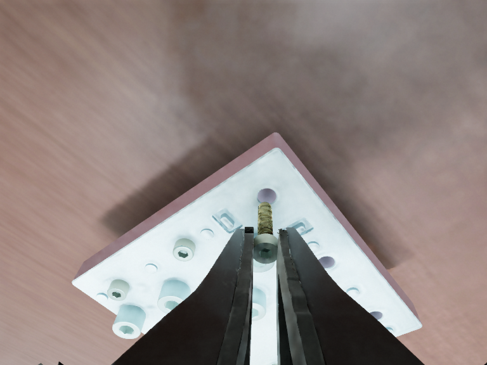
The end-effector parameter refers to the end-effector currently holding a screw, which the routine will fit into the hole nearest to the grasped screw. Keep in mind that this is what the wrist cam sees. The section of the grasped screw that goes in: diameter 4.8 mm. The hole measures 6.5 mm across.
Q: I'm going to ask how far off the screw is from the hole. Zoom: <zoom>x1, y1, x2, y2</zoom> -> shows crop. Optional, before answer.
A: <zoom>210, 190, 310, 290</zoom>
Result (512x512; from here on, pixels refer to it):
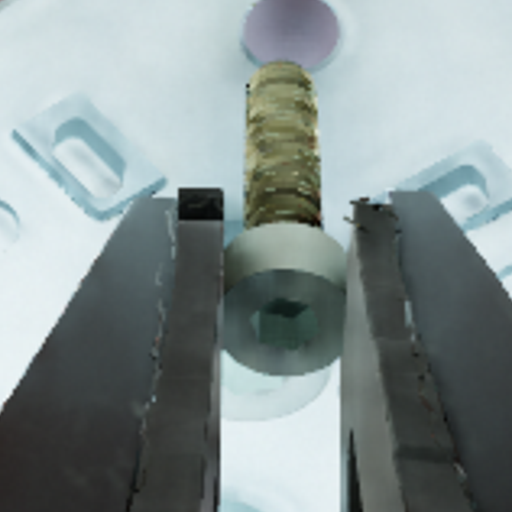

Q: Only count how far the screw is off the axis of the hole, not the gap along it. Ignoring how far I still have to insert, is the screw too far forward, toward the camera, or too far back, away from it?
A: It's too far back.

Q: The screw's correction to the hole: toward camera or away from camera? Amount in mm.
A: Toward camera, 3.4 mm.

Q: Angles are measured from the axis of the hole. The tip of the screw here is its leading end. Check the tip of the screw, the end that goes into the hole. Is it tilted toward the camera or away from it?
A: Away from it
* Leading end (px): [280, 80]
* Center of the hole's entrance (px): [291, 34]
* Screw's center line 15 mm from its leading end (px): [282, 219]
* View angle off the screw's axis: 34°
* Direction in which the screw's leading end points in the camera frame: [0.04, -0.51, 0.86]
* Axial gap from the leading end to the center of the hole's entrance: 0.8 mm
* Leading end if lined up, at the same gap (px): [291, 40]
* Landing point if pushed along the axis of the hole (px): [280, 74]
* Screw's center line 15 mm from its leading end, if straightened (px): [280, 227]
